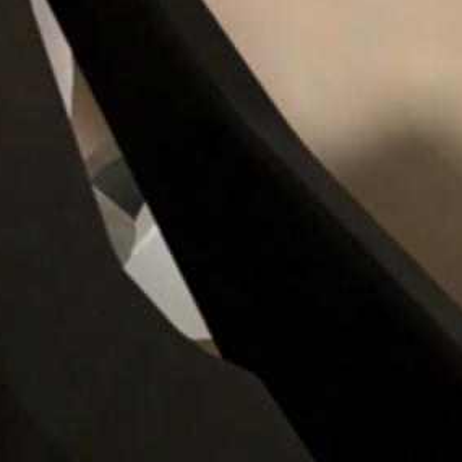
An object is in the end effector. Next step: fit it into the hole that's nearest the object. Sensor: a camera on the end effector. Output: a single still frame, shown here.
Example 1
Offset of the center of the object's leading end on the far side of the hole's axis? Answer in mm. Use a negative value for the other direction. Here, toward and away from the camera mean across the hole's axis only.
-4.5
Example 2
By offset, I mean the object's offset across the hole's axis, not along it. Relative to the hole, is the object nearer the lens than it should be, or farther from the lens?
Nearer
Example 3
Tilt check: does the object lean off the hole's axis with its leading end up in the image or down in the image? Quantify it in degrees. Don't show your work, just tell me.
0°
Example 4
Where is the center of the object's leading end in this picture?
[102, 252]
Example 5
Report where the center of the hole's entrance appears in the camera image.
[112, 198]
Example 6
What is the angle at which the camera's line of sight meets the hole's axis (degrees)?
57°
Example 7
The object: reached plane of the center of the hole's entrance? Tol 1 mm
Yes
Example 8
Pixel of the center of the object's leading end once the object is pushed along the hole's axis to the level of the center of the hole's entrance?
[106, 256]
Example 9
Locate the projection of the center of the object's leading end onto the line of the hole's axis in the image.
[107, 194]
